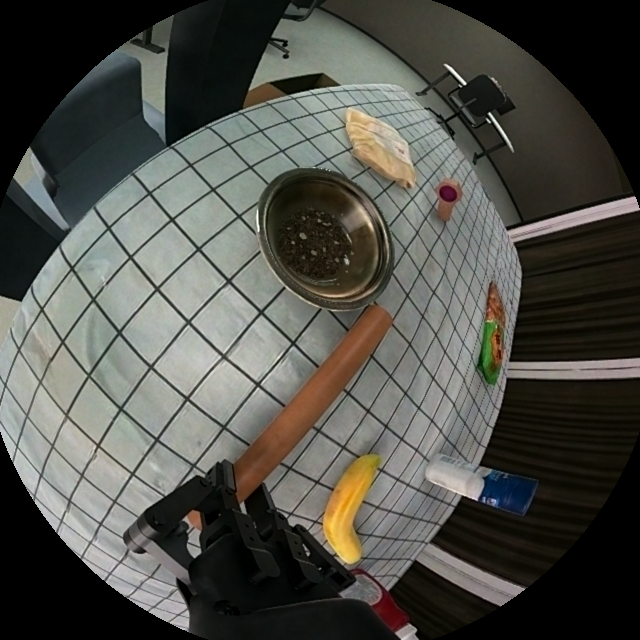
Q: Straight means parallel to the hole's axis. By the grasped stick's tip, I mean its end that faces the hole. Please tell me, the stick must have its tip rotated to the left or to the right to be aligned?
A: To the left.
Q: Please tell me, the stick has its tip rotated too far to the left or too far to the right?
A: Too far to the right.
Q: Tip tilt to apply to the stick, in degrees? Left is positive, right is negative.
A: +6.3°
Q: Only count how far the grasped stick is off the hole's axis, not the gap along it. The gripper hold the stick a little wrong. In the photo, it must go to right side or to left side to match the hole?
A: Right side
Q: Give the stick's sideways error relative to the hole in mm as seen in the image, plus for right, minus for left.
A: -7.4 mm
